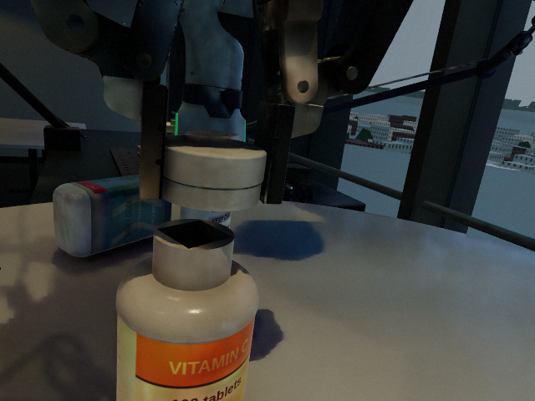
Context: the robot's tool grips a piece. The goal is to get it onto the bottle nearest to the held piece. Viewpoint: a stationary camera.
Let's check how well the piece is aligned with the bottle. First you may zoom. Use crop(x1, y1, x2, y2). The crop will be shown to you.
crop(80, 80, 290, 290)
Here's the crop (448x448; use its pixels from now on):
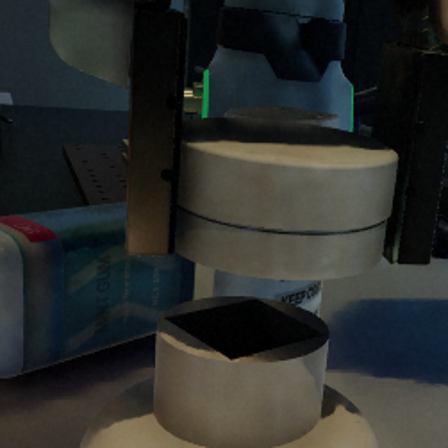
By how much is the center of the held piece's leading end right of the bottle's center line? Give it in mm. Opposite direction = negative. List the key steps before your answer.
Bottom at (277, 242), bottle at (245, 326)
Gap along the axis ≈ 16.2 mm
Pushed straight on, it lands at (269, 325)
Its miss has a component of 24.6 px right
Scale that way ≈ 5.49 px/mm
Offset = 24.6 / 5.49 = 4.5 mm
Final answer: 4.5
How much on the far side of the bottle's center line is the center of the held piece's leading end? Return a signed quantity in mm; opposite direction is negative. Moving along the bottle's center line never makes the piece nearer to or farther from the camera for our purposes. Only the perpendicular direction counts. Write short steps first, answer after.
Bottom at (277, 242), bottle at (245, 326)
Gap along the axis ≈ 16.2 mm
Pushed straight on, it lands at (269, 325)
Its miss has a component of 2.1 px away from the camera
Scale that way ≈ 2.09 px/mm
Offset = 2.1 / 2.09 = 1.0 mm
Final answer: 1.0
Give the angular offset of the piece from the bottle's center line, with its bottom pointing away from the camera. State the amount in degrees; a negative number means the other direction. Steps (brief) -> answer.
Bottom at (277, 242)
10 mm back along its center line: (281, 188)
If it were straight, that would be at (281, 188)
The difference has a component of 0.2 px toward the camera
At about 1.24 px/mm, that's 0.2 / 1.24 = 0.2 mm
Its tail end leans asin(0.2 / 10) = 1° that way, so its bottom points away from the camera
Final answer: 1
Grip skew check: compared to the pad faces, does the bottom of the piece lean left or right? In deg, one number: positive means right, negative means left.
0
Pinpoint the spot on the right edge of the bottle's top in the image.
(330, 331)
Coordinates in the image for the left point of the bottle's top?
(156, 320)
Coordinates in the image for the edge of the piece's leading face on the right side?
(381, 251)
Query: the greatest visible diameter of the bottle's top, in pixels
174 px
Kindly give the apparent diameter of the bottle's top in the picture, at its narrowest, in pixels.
67 px
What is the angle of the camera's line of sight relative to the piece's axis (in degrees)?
72°
